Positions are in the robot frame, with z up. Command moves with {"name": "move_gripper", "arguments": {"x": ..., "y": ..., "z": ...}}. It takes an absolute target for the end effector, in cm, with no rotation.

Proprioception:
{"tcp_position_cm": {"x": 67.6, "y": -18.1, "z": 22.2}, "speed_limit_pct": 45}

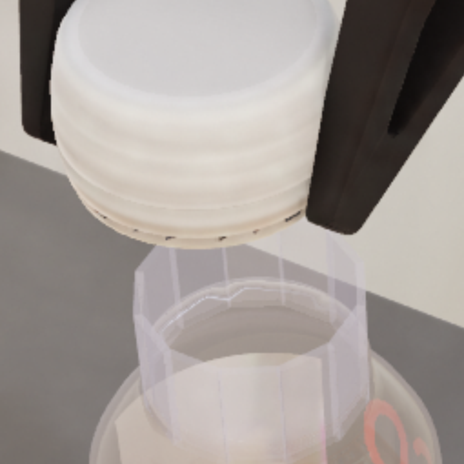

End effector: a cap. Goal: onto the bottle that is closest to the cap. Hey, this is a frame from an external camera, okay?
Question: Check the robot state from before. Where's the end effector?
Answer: {"x": 67.6, "y": -18.1, "z": 22.2}
